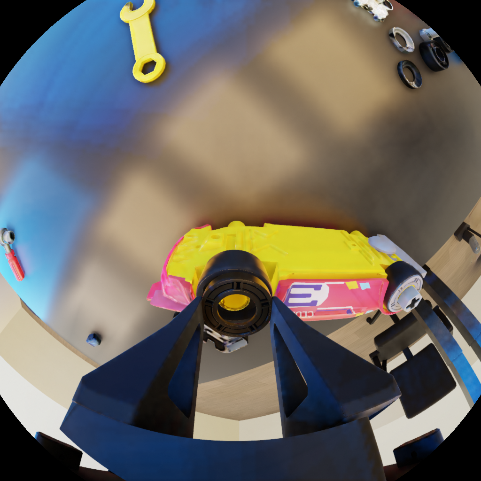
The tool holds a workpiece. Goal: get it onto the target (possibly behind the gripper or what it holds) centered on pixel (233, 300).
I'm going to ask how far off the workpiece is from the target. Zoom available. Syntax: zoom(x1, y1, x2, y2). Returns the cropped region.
zoom(170, 250, 280, 360)
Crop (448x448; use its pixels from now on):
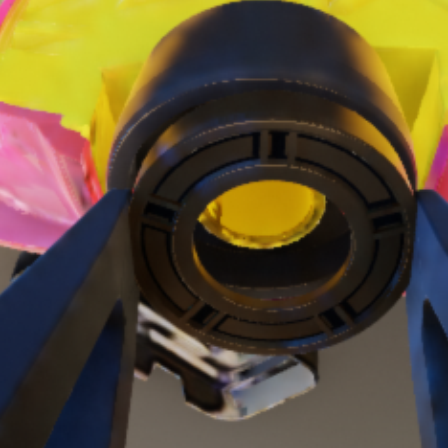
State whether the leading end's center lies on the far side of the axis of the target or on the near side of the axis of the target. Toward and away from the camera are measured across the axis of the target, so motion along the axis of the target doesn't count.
near side
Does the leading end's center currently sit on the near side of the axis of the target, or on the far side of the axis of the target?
near side
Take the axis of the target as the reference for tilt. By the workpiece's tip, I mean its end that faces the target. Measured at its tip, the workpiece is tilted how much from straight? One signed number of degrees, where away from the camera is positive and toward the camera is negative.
+11°
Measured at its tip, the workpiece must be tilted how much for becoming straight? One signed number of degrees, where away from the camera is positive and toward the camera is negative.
-11°
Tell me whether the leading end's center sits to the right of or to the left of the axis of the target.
right
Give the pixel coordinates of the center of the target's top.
[258, 204]
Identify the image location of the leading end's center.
[272, 213]
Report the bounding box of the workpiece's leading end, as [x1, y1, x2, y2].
[133, 89, 410, 316]
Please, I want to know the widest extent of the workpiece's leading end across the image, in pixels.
277
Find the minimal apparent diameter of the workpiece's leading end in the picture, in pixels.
227
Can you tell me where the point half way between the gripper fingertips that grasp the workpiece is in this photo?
[272, 226]
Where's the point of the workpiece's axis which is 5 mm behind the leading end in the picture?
[272, 234]
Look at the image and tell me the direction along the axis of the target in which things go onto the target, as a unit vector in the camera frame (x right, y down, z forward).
[0.00, -0.45, 0.89]
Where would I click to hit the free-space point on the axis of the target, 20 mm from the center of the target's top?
[253, 309]
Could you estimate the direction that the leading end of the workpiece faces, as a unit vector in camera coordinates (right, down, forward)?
[-0.02, -0.27, 0.96]
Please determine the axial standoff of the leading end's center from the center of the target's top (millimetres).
6.8
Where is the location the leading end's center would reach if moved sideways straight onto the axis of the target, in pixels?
[256, 237]
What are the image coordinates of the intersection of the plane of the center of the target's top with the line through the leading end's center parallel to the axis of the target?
[273, 181]
